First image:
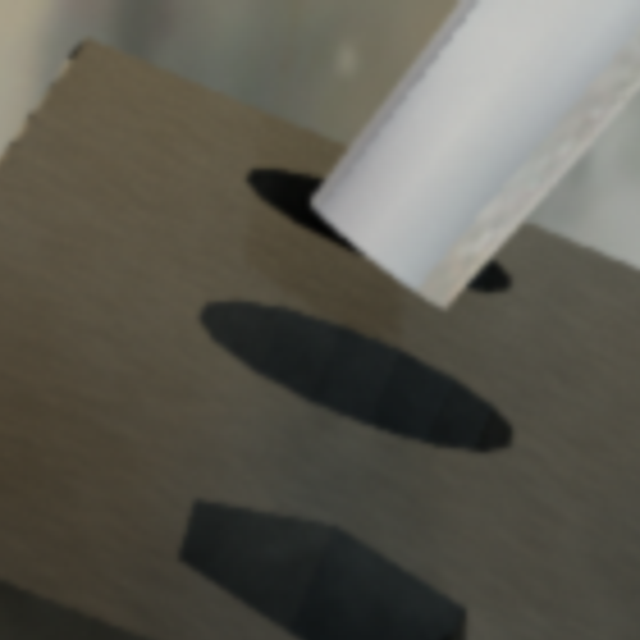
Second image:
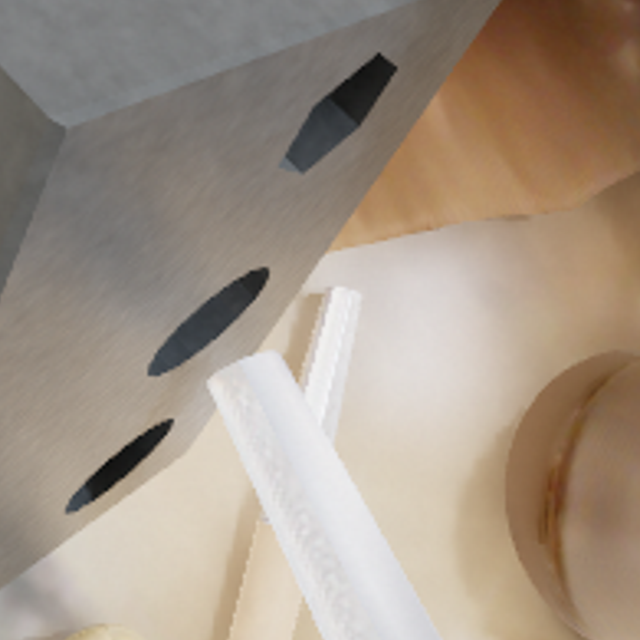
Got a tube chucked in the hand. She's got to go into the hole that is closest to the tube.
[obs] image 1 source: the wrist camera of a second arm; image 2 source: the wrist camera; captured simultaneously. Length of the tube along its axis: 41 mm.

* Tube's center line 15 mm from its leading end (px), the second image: [337, 552]
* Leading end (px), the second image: [243, 366]
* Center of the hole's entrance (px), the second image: [210, 321]
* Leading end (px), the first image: [375, 257]

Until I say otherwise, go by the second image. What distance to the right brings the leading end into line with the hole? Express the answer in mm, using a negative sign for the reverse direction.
0.5
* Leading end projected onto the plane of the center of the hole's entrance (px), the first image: [335, 349]

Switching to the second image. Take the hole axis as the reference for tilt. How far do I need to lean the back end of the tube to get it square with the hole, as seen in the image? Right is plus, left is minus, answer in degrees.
15°

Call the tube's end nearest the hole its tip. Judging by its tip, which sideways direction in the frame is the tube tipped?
Right
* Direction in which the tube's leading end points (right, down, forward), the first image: [-0.62, 0.70, 0.36]
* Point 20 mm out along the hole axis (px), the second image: [402, 528]

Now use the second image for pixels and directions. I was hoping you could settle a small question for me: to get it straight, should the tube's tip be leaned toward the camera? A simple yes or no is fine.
Yes

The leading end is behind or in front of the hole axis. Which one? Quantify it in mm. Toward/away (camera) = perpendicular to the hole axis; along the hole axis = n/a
2.1 mm behind

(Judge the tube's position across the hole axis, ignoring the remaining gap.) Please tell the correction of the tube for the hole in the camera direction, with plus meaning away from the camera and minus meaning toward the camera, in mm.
-2.1 mm
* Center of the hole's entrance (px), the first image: [358, 374]
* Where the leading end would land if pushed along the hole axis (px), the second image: [210, 331]

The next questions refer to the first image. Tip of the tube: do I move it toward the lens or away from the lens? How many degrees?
Away from the lens, 5°

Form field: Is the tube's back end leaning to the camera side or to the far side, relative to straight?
The back end leans 5° to the far side.
